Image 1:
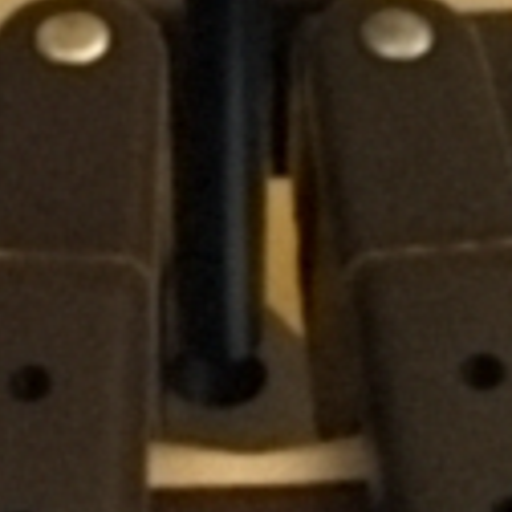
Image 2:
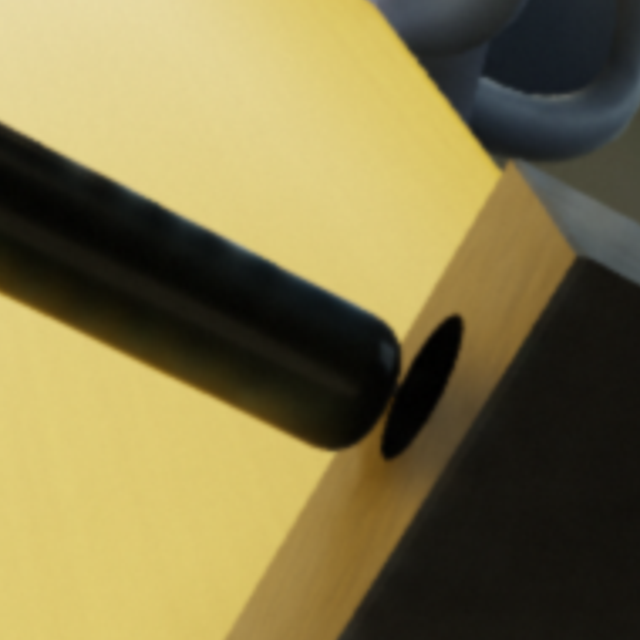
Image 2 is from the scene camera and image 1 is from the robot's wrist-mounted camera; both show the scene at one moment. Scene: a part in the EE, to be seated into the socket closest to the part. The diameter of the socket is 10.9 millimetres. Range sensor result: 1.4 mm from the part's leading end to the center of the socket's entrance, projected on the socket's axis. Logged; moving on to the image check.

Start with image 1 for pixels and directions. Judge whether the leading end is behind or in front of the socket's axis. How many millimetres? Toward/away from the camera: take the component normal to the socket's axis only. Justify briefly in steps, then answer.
Image 1: leading end at (220, 346), socket at (216, 375)
Image 2: leading end at (381, 400), socket at (421, 386)
Let g be the gap along the axis, d the offset away from image 1's camera, and s the offset to the right in image 1
s ≈ 0.4 mm
In image 1 it looks 3.2 mm out along the axis: 0.75 g + 0.66 d = 3.2
In image 2 it looks 2.0 mm across the axis (down is positive): 0.71 d - 0.7 s = 2.0
Solving: g = 1.4 mm, d = 3.2 mm
So: behind, 3.2 mm
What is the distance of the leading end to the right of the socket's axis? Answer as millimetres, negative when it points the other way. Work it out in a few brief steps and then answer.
Leading end at (220, 346), socket at (216, 375)
Gap along the axis ≈ 1.4 mm
Pushed straight in, it lands at (220, 356)
Its miss has a component of 3.6 px to the right
Scale that way ≈ 9.47 px/mm
Offset = 3.6 / 9.47 = 0.4 mm
So: 0.4
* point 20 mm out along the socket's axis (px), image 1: (215, 227)
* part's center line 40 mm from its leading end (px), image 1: (217, 27)
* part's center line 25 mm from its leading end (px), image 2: (49, 233)
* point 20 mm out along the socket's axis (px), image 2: (153, 251)
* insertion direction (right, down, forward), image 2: [0.88, 0.44, 0.19]
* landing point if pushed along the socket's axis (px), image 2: (399, 408)
